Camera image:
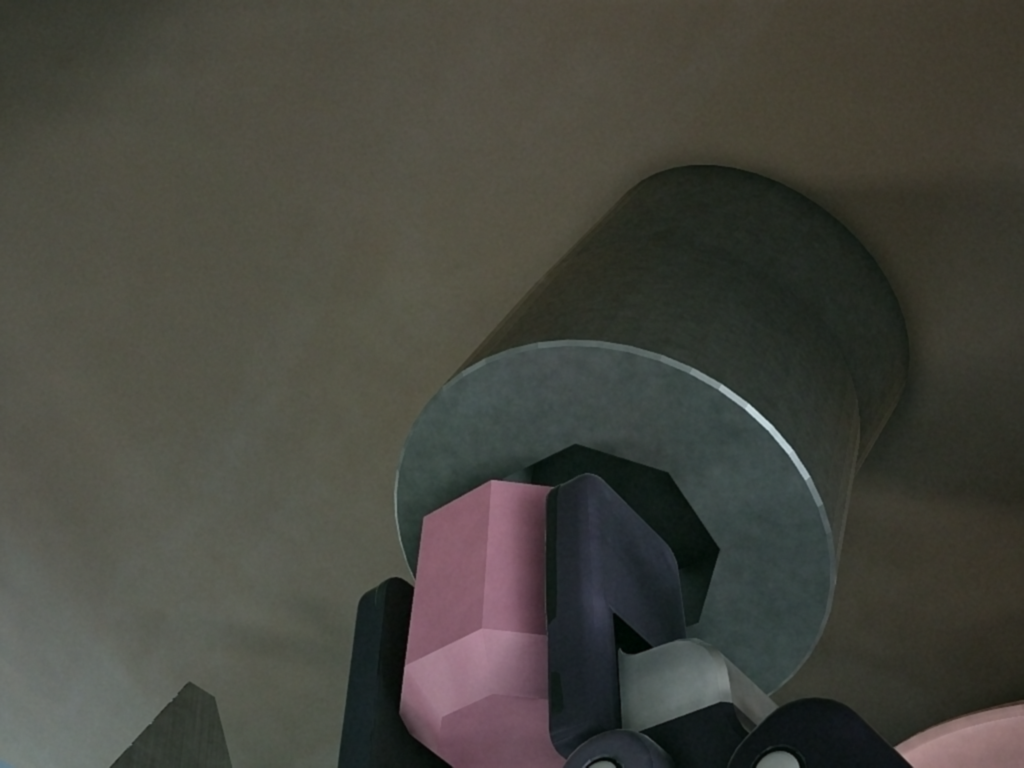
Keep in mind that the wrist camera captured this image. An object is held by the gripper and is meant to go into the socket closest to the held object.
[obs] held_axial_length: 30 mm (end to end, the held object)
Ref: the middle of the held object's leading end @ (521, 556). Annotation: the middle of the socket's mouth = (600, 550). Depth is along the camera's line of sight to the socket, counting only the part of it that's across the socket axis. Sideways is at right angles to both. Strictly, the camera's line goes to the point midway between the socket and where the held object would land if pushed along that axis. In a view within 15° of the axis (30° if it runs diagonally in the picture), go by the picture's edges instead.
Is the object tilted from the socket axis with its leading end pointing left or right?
left
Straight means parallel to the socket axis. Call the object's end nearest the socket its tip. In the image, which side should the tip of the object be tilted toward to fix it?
Right
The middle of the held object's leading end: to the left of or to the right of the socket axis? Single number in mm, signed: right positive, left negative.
-9.3
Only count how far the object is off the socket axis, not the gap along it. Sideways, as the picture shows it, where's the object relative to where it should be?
Too far left
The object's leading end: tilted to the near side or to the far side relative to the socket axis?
near side
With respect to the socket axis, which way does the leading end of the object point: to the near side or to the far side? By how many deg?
near side, 4.4°
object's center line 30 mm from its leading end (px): (515, 743)
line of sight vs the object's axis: 46.6°
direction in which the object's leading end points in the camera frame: [0.03, -0.62, 0.79]
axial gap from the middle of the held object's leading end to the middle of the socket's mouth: 7.3 mm
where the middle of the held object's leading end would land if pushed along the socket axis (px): (537, 528)
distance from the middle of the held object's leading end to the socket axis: 9.5 mm
